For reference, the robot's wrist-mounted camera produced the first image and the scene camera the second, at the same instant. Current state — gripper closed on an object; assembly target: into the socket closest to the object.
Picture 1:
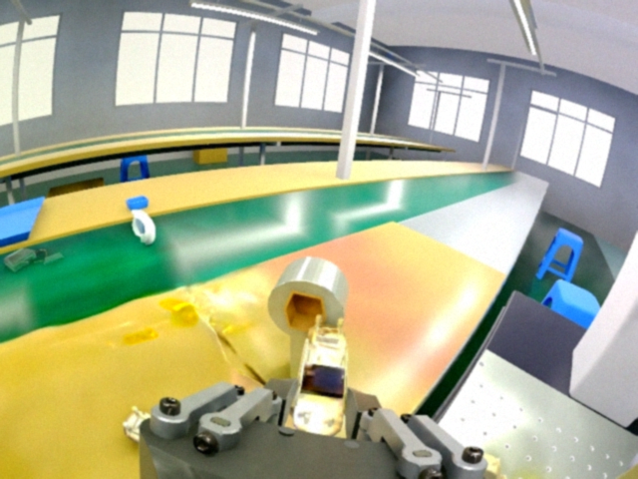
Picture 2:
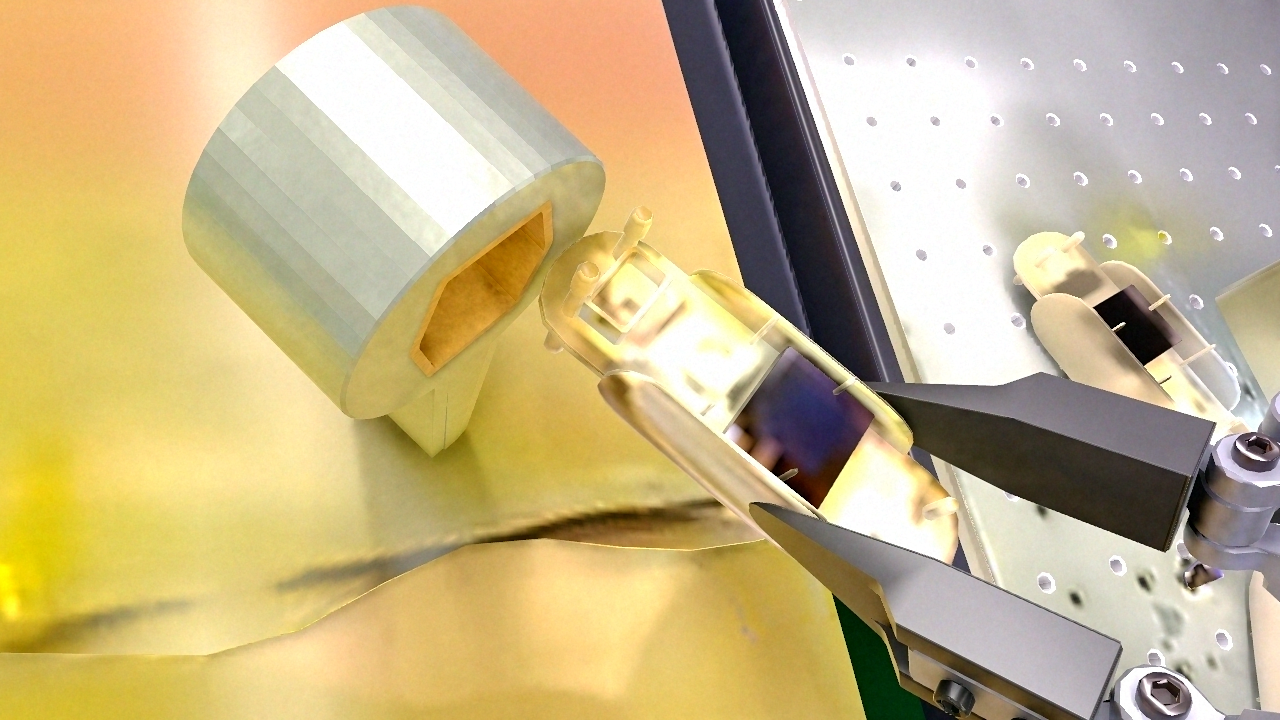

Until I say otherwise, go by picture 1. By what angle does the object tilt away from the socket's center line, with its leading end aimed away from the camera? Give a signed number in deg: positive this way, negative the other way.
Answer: 0
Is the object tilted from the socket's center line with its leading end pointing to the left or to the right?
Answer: left
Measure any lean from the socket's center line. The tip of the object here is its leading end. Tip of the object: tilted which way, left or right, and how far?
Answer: 6° to the left
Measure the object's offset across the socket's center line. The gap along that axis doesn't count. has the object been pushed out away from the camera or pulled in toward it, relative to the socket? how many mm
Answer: pushed out away from the camera, 3.8 mm
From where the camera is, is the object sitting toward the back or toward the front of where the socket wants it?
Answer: back
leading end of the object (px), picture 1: [328, 325]
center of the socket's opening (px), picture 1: [304, 313]
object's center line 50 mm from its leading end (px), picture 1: [322, 377]
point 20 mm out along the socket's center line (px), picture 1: [298, 330]
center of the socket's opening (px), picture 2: [484, 295]
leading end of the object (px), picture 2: [559, 254]
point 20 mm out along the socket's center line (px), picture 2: [567, 375]
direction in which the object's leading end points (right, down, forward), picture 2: [-0.77, -0.63, 0.02]
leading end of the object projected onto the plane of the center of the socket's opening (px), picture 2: [555, 251]
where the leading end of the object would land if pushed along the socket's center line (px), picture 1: [328, 324]
